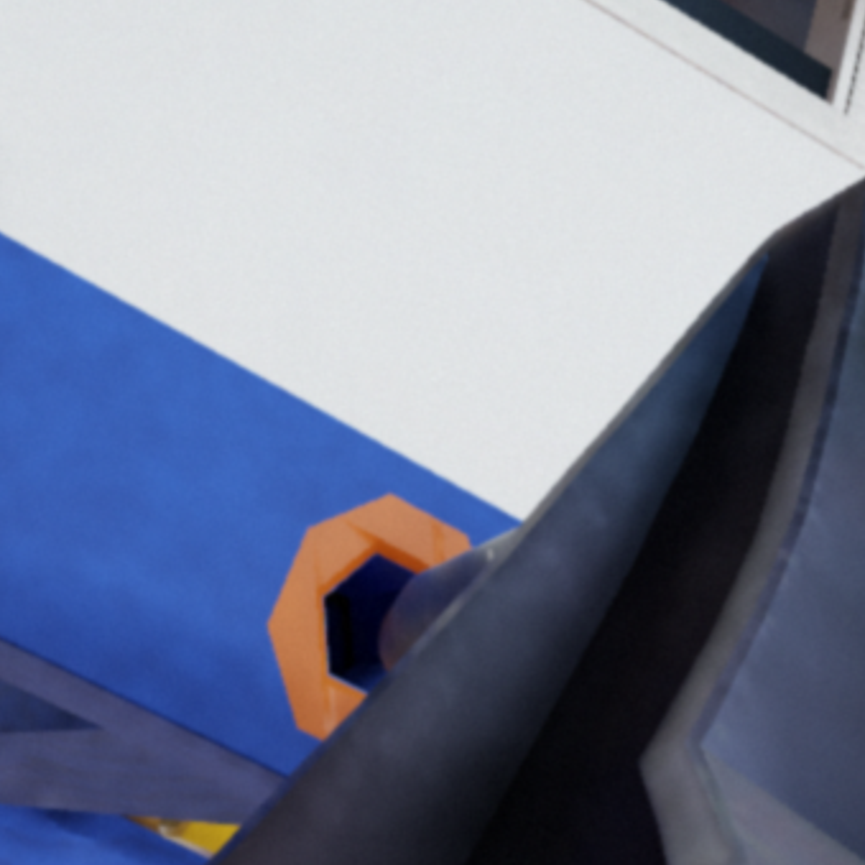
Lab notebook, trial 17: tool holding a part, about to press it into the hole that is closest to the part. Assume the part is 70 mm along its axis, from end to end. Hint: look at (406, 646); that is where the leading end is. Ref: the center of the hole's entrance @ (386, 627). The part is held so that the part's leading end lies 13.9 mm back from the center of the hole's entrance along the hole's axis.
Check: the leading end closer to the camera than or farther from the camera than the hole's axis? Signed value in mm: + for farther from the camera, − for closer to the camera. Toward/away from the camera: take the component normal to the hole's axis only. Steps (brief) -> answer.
Leading end at (406, 646), hole at (386, 627)
Gap along the axis ≈ 13.9 mm
Pushed straight in, it lands at (342, 653)
Its miss has a component of 45.4 px closer to the camera
Scale that way ≈ 9.89 px/mm
Offset = 45.4 / 9.89 = 4.6 mm
Answer: -4.6

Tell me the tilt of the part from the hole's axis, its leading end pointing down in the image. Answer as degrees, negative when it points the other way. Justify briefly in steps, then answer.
Leading end at (406, 646)
10 mm back along its center line: (480, 614)
If it were straight, that would be at (459, 640)
The difference has a component of 22.6 px up in the image
At about 13.26 px/mm, that's 22.6 / 13.26 = 1.7 mm
Its rear end leans asin(1.7 / 10) = 10° that way, so its leading end points down in the image
Answer: +10

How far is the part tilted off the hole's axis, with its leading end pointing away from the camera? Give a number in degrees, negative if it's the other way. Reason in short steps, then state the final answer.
Leading end at (406, 646)
10 mm back along its center line: (480, 614)
If it were straight, that would be at (459, 640)
The difference has a component of 24.9 px farther from the camera
At about 10.85 px/mm, that's 24.9 / 10.85 = 2.3 mm
Its rear end leans asin(2.3 / 10) = 13° that way, so its leading end points closer to the camera
Answer: -13
